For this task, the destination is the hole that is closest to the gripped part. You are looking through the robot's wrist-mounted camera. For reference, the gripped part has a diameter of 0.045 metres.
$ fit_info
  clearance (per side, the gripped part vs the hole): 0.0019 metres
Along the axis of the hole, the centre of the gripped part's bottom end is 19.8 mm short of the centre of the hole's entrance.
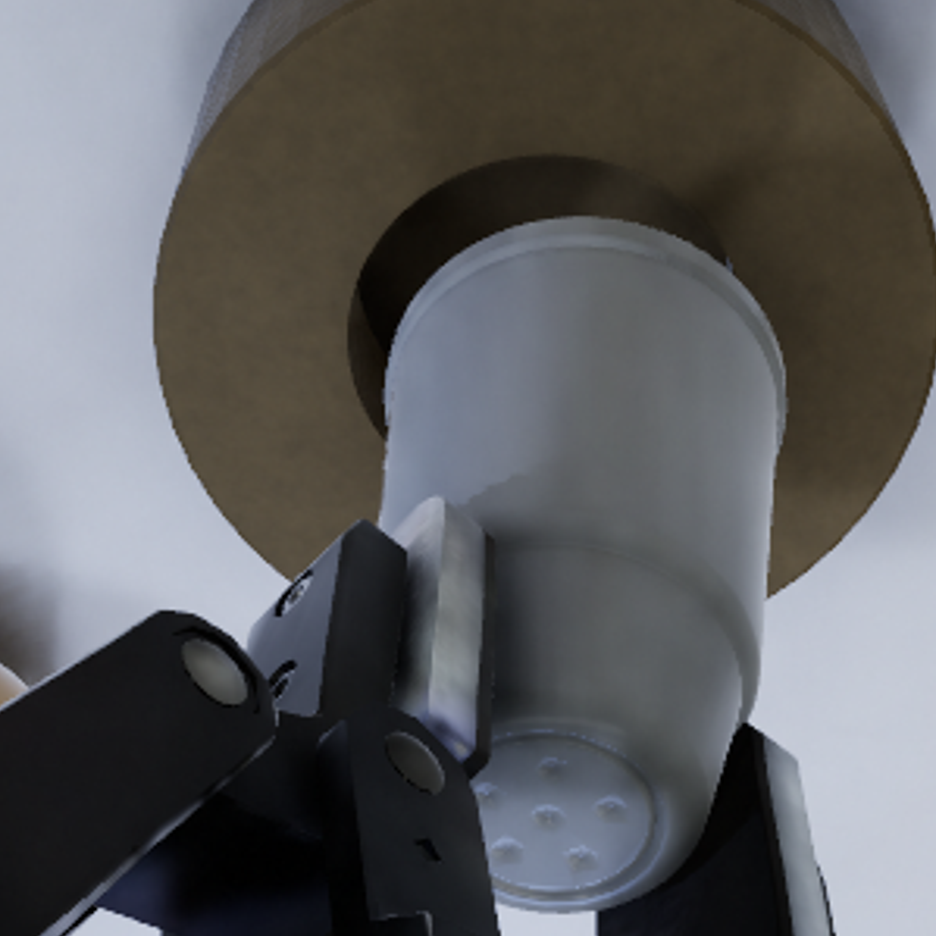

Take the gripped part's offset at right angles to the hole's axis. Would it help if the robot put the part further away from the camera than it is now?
Yes
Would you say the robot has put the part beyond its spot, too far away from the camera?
No
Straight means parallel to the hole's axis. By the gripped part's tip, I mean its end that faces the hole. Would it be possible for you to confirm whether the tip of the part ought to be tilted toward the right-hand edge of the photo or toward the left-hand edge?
It ought to be tilted toward the left-hand edge.
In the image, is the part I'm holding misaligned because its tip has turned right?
Yes
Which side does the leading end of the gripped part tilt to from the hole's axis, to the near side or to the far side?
near side
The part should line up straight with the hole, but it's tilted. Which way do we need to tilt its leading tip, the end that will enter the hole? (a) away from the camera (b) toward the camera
a
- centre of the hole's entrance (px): [545, 342]
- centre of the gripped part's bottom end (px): [585, 386]
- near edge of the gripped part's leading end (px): [570, 211]
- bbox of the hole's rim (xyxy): [347, 154, 744, 512]
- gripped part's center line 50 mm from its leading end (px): [558, 667]
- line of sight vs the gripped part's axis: 33°
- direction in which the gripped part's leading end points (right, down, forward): [0.11, -0.59, 0.80]
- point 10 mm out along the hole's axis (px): [547, 379]
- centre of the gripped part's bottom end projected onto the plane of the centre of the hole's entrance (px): [578, 311]
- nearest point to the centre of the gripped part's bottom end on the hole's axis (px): [550, 418]
